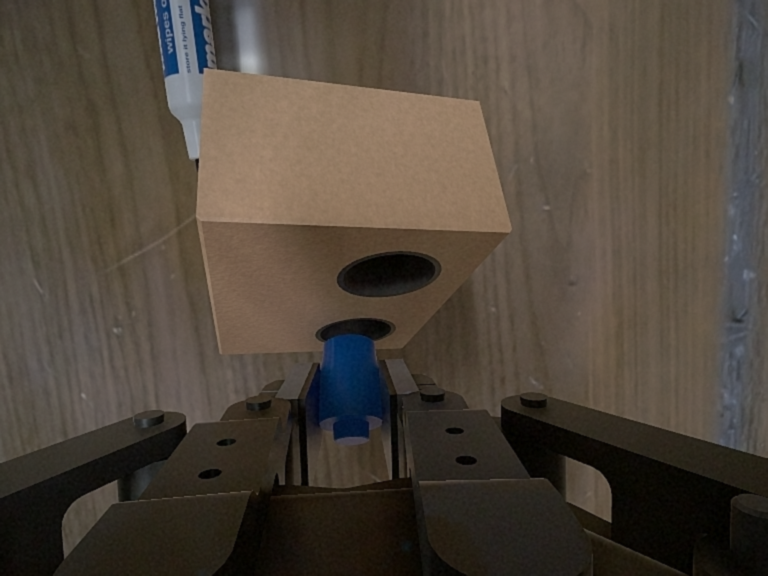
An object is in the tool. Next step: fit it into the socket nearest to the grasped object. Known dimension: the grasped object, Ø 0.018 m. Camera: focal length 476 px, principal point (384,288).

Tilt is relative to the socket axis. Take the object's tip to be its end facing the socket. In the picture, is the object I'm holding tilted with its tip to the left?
No
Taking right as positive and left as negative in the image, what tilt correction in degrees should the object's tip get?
-3°
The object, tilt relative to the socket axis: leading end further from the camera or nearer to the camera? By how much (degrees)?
7° further
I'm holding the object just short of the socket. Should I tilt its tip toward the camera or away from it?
Toward the camera.
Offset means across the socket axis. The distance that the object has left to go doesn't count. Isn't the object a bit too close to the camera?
No
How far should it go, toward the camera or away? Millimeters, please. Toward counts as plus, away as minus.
+3 mm
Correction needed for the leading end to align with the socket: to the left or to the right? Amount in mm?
2 mm right
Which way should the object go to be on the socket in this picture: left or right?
right
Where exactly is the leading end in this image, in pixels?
(349,344)
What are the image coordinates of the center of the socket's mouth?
(355,332)
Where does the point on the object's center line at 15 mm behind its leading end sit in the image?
(350,393)
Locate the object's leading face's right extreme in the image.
(374,343)
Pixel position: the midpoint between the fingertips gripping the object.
(350,403)
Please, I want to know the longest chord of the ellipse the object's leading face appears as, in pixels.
52
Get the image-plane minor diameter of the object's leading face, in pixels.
21
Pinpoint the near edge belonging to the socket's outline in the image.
(355,320)
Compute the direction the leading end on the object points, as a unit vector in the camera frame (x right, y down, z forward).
[-0.06, -0.85, 0.52]
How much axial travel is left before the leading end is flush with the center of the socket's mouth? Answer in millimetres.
3 mm
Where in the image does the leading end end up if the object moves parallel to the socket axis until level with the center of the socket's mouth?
(348,336)
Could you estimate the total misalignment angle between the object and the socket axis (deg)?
8
